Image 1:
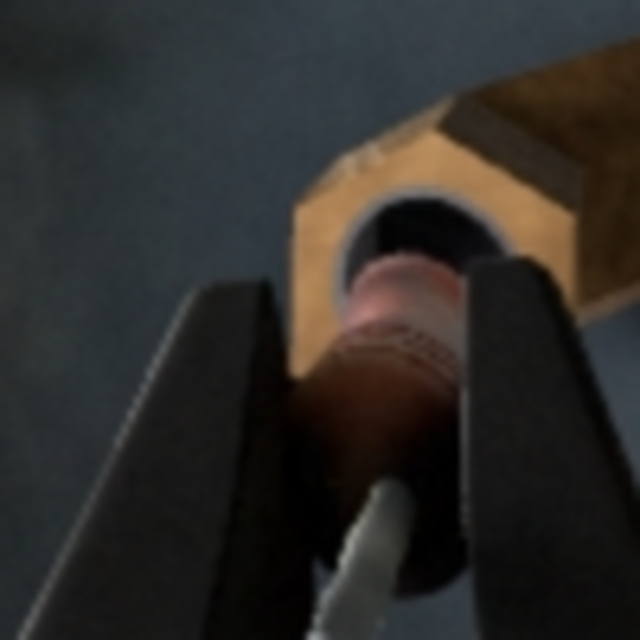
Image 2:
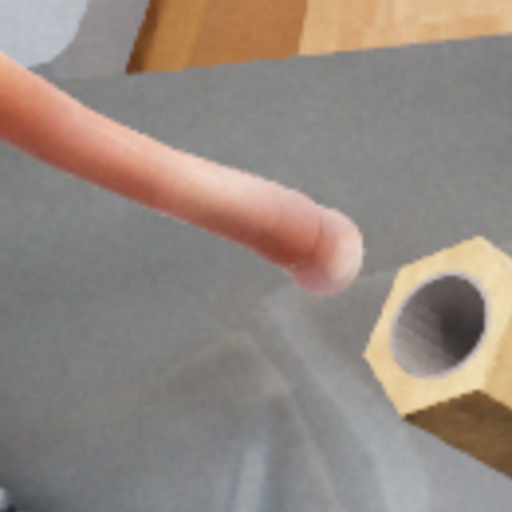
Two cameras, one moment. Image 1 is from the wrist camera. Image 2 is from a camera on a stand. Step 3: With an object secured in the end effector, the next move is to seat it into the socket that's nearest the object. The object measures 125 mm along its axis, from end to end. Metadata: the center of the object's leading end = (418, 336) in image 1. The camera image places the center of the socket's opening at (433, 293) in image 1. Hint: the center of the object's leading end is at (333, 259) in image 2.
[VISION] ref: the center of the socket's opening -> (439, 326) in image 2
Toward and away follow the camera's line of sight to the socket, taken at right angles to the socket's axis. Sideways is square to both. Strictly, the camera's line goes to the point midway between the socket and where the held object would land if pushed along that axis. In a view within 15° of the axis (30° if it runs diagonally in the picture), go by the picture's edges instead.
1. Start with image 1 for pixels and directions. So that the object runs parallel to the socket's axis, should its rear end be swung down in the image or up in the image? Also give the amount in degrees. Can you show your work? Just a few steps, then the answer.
Leading end at (418, 336)
50 mm back along its center line: (406, 396)
If it were straight, that would be at (361, 476)
The difference has a component of 80.0 px up in the image
At about 19.41 px/mm, that's 80.0 / 19.41 = 4.1 mm
Its rear end leans asin(4.1 / 50) = 5° that way, so its leading end points down in the image
=> Down, 5°
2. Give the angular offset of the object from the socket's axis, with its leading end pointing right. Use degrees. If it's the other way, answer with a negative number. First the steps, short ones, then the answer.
Leading end at (418, 336)
50 mm back along its center line: (406, 396)
If it were straight, that would be at (361, 476)
The difference has a component of 45.4 px right
At about 18.96 px/mm, that's 45.4 / 18.96 = 2.4 mm
Its rear end leans asin(2.4 / 50) = 3° that way, so its leading end points left
=> -3
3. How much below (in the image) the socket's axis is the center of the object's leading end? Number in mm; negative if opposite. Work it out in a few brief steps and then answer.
Leading end at (418, 336), socket at (433, 293)
Gap along the axis ≈ 19.7 mm
Pushed straight in, it lands at (433, 297)
Its miss has a component of 3.8 px down in the image
Scale that way ≈ 13.47 px/mm
Offset = 3.8 / 13.47 = 0.3 mm
=> 0.3
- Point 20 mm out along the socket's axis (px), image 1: (417, 332)
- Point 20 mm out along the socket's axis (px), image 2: (332, 259)
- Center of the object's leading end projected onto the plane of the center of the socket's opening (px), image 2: (438, 324)
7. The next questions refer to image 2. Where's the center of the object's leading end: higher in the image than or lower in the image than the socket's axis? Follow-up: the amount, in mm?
0.0 mm
